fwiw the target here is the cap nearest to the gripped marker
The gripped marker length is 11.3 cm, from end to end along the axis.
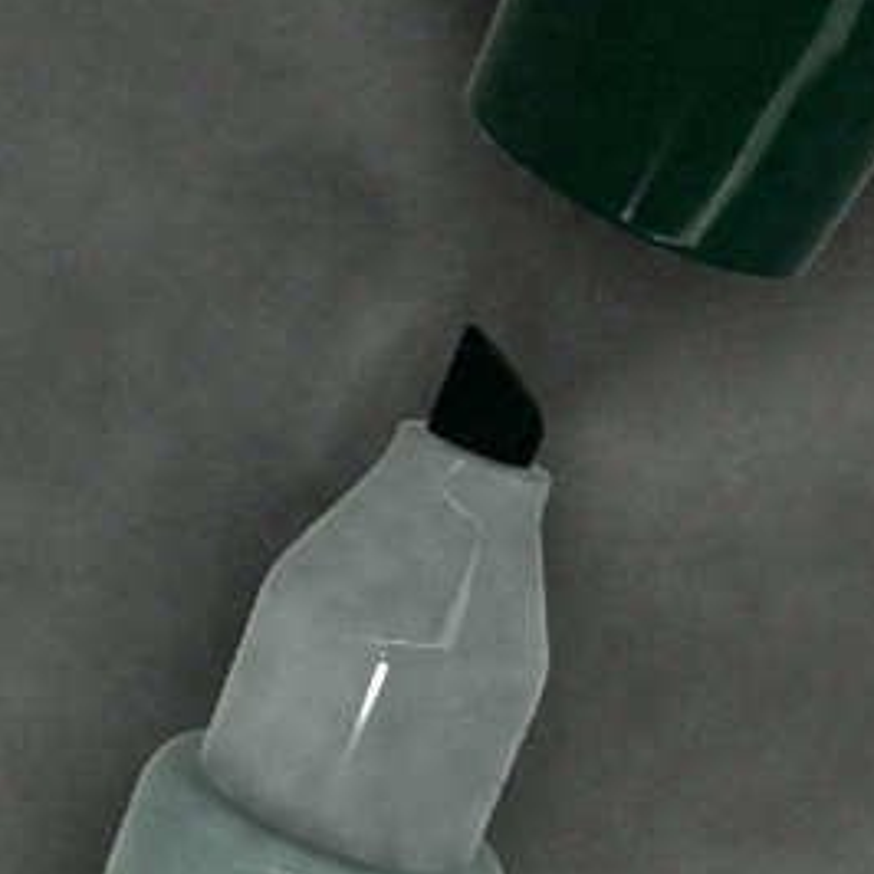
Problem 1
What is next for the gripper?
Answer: Tilt the gripped marker's rear end 6° left and 13° to the far side, pivoting on its leading end. Move the gripped marker 2.1 mm right. Then push it straight in.
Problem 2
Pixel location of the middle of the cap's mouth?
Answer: [635, 182]
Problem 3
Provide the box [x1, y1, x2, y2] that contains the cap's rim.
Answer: [485, 99, 783, 269]
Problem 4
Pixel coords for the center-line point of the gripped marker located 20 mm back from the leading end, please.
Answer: [329, 761]
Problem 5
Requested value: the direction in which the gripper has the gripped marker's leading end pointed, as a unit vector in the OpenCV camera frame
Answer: [0.34, -0.89, -0.32]
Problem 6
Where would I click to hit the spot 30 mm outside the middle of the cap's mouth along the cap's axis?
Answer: [331, 757]
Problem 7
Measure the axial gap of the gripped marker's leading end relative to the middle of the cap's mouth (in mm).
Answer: 7.9 mm
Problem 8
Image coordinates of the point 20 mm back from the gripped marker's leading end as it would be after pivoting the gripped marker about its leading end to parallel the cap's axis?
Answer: [305, 709]
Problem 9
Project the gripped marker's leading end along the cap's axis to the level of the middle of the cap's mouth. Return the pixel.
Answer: [585, 162]
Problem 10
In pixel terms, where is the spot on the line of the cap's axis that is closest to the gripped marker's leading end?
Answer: [545, 351]
